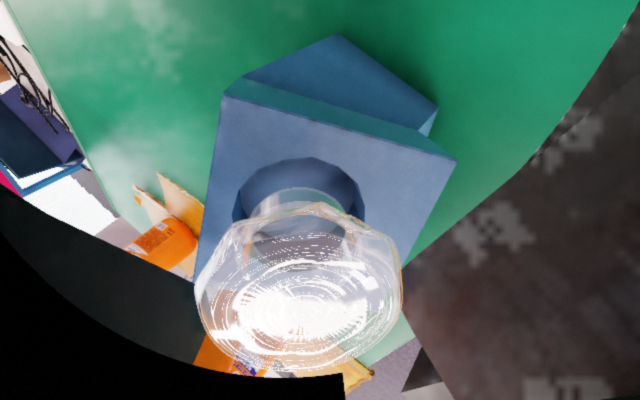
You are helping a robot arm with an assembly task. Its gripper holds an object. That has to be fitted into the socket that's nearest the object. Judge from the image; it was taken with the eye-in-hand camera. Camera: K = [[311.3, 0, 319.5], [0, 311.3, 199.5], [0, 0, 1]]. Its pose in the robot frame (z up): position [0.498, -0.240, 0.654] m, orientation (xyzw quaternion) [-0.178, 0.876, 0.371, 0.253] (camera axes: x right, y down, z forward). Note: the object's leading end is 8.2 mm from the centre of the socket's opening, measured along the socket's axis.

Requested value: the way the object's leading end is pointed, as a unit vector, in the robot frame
[0.60, 0.30, -0.74]

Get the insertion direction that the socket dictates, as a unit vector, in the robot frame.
[0.59, 0.35, -0.73]

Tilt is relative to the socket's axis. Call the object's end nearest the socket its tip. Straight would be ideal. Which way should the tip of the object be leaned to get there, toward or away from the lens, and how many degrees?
Away from the lens, 3°

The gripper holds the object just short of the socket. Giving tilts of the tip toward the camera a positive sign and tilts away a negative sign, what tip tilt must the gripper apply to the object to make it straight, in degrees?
-3°

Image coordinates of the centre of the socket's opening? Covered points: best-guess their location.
(300, 220)

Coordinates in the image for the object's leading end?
(298, 231)

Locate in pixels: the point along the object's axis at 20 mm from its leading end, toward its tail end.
(301, 264)

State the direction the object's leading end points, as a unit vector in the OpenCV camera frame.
[-0.10, -0.51, 0.85]

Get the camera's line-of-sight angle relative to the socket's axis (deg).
32

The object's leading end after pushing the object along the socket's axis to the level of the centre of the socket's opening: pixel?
(298, 220)

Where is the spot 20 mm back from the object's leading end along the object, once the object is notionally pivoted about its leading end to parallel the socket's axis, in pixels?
(301, 262)
